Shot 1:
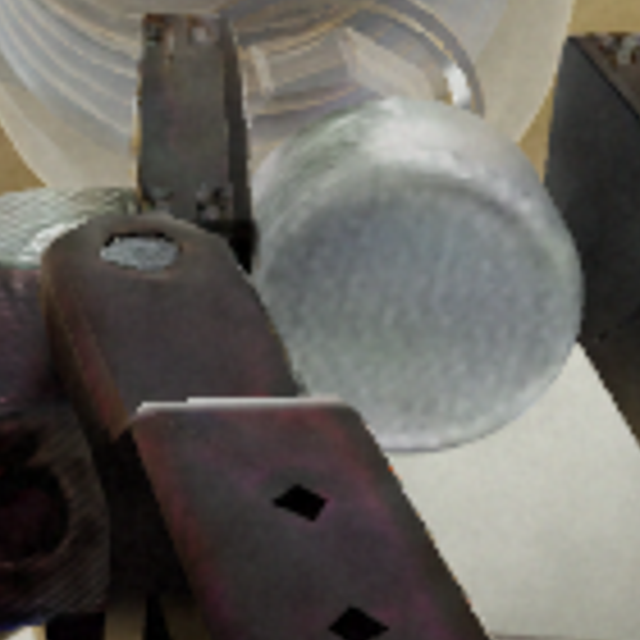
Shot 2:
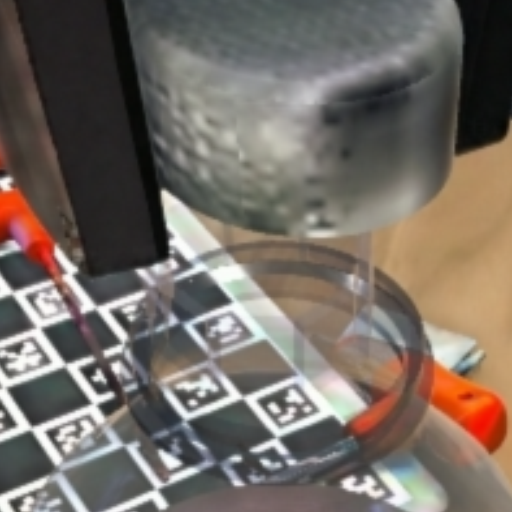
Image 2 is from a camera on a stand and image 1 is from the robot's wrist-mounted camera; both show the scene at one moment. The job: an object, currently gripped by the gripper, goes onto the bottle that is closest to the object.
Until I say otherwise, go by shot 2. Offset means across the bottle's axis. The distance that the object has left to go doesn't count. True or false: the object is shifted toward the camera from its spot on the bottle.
False

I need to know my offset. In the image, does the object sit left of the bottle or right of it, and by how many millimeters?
Right of it, 3 mm

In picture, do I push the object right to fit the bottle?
No
